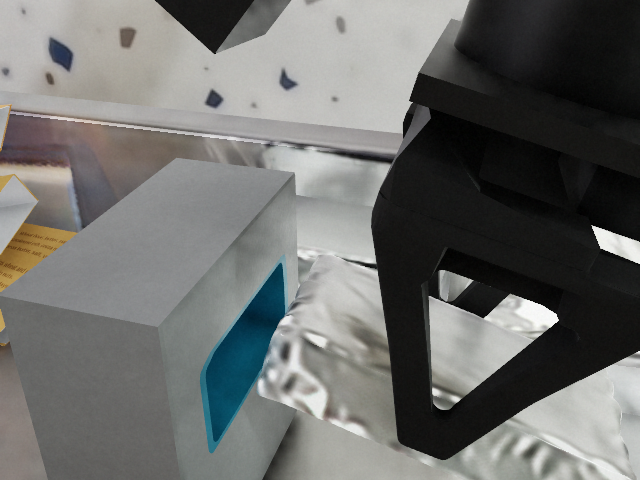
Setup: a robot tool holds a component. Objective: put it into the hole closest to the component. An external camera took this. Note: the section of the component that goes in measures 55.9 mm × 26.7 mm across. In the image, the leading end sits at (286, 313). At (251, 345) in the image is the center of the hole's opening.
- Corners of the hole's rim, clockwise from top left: (282, 257), (285, 329), (213, 447), (204, 365)
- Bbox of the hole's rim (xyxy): [204, 257, 285, 447]
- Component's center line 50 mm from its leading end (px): (434, 376)
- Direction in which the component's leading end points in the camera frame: [-0.92, -0.39, 0.07]
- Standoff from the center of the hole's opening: 7.3 mm
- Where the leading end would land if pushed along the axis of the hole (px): (265, 309)
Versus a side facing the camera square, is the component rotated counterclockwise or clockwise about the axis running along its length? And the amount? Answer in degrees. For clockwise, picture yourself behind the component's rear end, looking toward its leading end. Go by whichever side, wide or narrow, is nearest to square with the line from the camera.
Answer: Counterclockwise, 32°
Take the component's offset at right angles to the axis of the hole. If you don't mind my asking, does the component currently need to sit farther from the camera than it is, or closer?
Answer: closer
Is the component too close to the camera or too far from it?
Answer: Too far
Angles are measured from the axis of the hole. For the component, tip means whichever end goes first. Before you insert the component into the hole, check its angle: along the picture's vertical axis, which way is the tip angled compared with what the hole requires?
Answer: Up
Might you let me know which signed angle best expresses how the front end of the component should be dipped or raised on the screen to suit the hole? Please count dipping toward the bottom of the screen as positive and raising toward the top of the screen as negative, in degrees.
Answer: +12°
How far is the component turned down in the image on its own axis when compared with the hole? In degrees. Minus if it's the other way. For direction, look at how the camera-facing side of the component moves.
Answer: -8
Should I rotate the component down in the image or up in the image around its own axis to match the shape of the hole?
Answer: Down
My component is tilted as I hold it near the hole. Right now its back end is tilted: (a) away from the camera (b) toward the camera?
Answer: a
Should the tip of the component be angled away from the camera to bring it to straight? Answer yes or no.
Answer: yes
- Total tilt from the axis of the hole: 18°
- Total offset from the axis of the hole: 13.2 mm
